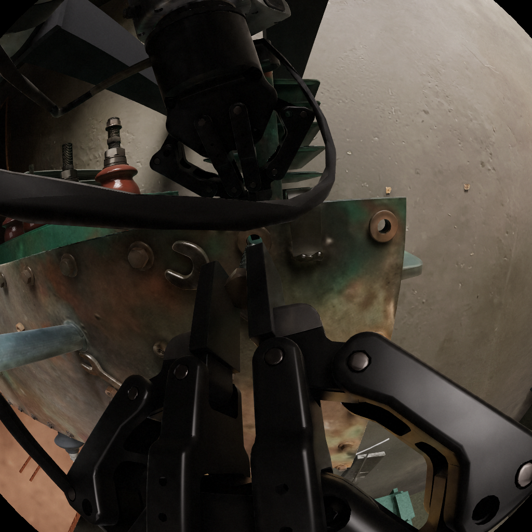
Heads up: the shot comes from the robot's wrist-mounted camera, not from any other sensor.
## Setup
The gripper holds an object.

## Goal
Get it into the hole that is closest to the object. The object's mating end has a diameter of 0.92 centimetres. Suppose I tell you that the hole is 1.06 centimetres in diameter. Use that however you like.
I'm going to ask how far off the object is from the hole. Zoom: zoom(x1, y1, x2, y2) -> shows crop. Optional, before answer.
zoom(210, 200, 310, 300)
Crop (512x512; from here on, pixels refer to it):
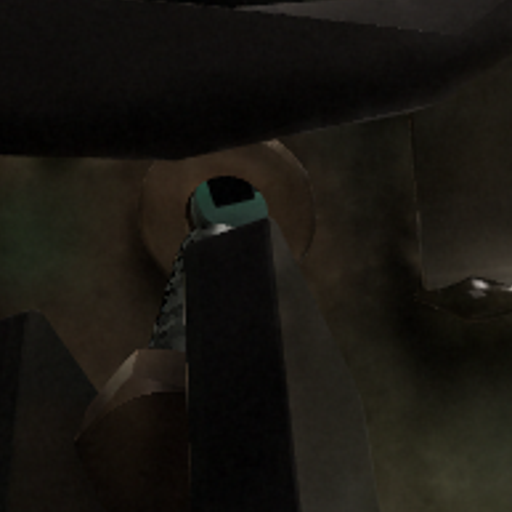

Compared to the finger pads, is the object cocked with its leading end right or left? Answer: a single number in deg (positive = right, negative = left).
-2

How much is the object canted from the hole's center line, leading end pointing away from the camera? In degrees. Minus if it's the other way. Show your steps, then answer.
Leading end at (218, 262)
30 mm back along its center line: (193, 381)
If it were straight, that would be at (191, 371)
The difference has a component of 9.3 px away from the camera
At about 10.82 px/mm, that's 9.3 / 10.82 = 0.9 mm
Its back end leans asin(0.9 / 30) = 2° that way, so its leading end points toward the camera
=> -2

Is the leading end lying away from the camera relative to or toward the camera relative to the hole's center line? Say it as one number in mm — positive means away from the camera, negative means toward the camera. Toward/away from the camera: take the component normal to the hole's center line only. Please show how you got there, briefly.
Leading end at (218, 262), hole at (226, 216)
Gap along the axis ≈ 31.4 mm
Pushed straight in, it lands at (236, 188)
Its miss has a component of 30.1 px toward the camera
Scale that way ≈ 7.31 px/mm
Offset = 30.1 / 7.31 = 4.1 mm
=> -4.1
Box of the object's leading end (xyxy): [176, 221, 260, 301]
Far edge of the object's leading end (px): (208, 300)
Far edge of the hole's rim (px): (216, 256)
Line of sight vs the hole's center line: 16 degrees
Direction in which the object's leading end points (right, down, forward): [0.02, -0.39, 0.92]
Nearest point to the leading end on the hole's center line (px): (206, 296)
